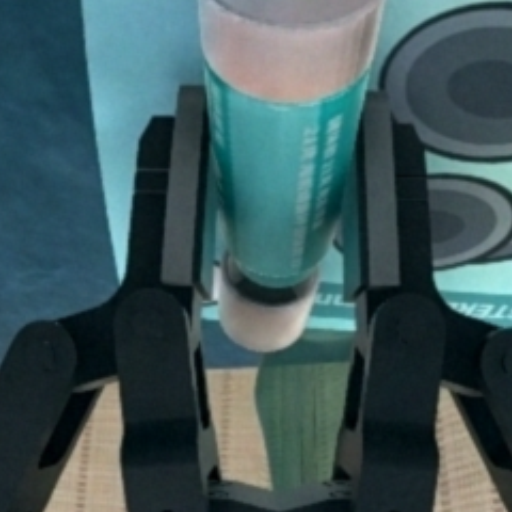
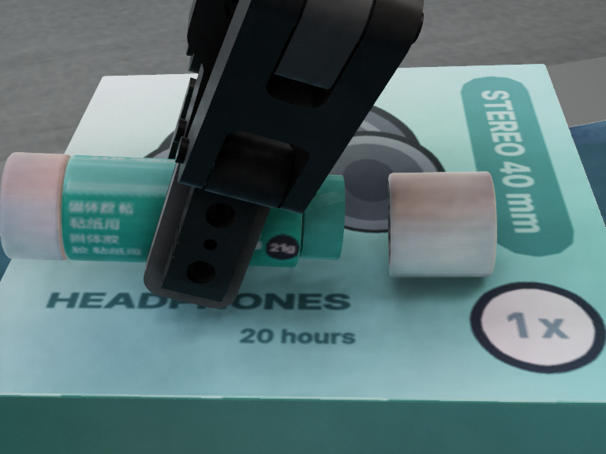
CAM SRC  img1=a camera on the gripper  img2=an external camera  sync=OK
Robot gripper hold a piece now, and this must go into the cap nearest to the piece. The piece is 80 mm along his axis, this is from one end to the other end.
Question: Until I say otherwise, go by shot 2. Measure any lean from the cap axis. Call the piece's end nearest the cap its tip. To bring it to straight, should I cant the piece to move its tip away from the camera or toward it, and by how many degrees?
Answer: Tip toward the camera, 8°

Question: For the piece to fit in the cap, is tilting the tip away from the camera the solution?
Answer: No

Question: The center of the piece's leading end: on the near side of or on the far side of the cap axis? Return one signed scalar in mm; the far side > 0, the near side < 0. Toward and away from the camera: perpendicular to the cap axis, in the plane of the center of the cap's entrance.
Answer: -1.2

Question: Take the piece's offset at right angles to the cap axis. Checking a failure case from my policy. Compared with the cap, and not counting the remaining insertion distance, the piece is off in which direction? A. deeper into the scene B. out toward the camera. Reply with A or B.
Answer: B
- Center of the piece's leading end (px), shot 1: (277, 247)
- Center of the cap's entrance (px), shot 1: (271, 266)
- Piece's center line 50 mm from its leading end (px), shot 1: (284, 108)
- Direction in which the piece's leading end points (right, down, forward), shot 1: [-0.08, 0.51, 0.86]
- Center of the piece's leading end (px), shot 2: (340, 217)
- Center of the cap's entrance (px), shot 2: (389, 225)
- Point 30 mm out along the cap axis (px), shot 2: (268, 226)
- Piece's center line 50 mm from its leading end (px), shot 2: (135, 209)
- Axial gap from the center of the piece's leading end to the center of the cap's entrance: 12.0 mm
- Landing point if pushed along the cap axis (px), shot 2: (389, 216)
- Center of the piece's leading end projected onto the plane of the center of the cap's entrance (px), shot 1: (272, 274)
